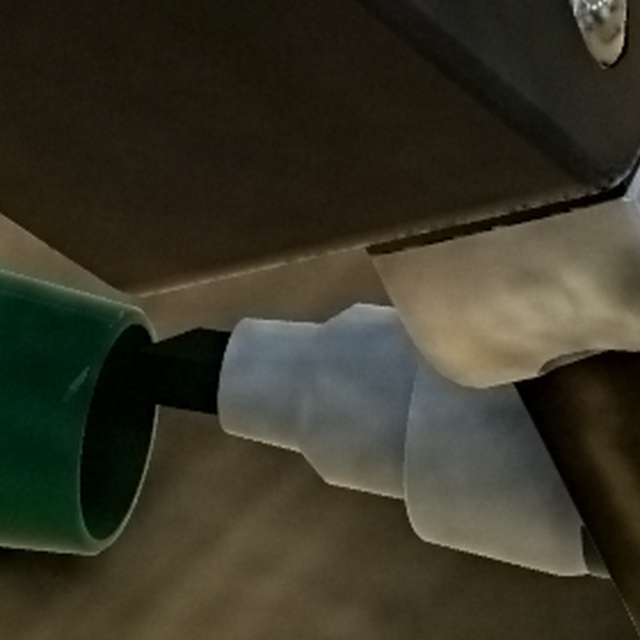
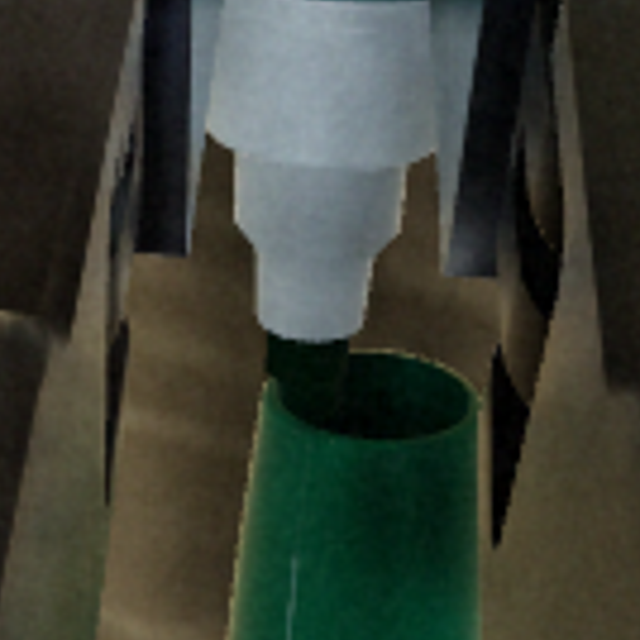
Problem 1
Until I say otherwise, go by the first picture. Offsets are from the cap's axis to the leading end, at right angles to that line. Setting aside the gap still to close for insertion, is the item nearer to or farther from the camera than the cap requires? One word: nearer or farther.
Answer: farther
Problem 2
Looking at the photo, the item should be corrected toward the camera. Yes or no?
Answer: Yes
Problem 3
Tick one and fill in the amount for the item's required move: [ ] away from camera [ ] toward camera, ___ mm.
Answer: Toward camera, 1.6 mm
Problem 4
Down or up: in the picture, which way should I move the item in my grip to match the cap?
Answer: down
